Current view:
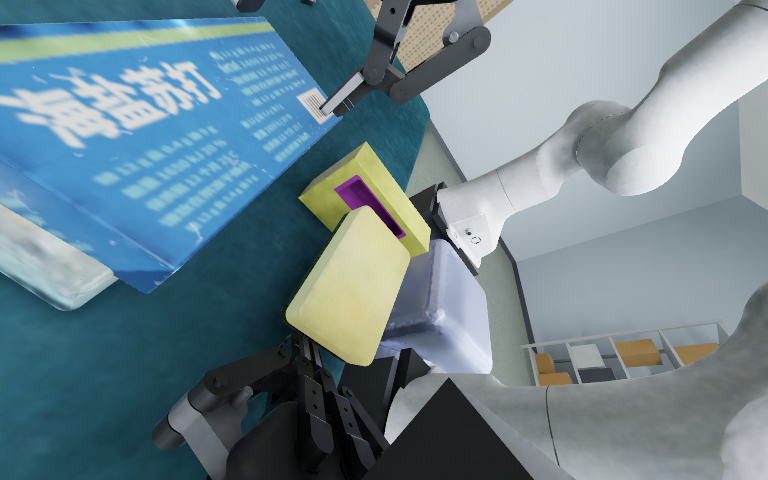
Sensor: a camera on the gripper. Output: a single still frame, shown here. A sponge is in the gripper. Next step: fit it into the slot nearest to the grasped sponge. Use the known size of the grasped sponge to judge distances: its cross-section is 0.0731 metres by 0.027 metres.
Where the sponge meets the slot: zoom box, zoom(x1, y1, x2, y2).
zoom(250, 130, 490, 370)
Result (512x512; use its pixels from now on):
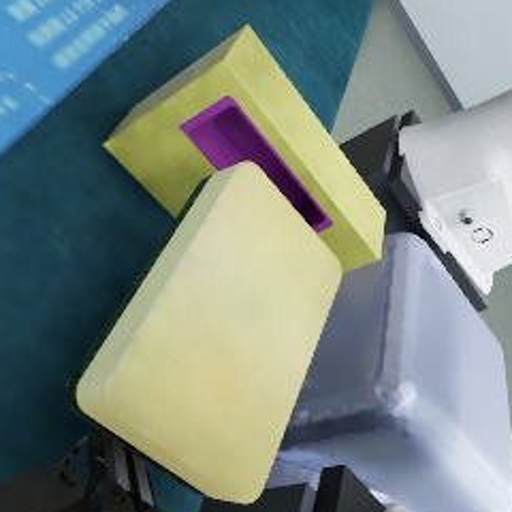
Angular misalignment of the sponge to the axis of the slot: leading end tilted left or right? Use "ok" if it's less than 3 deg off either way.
Right
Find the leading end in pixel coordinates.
(279, 220)
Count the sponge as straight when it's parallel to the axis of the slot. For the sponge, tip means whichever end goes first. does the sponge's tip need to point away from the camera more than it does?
yes
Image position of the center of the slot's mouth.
(259, 177)
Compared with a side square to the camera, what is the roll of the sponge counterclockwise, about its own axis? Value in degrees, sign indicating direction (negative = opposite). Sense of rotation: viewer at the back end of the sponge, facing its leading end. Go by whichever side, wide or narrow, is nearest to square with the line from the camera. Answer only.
-33
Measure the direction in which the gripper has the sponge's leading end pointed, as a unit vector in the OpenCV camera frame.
[0.35, -0.73, 0.59]
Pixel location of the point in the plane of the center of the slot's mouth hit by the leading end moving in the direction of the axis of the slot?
(292, 182)
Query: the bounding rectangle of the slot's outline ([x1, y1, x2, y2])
[187, 103, 327, 239]
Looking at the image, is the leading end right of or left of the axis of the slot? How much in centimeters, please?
Right, 1.6 cm
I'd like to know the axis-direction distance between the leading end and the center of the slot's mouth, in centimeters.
2.9 cm
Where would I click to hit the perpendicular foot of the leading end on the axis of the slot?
(244, 215)
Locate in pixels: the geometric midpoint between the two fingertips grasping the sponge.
(103, 463)
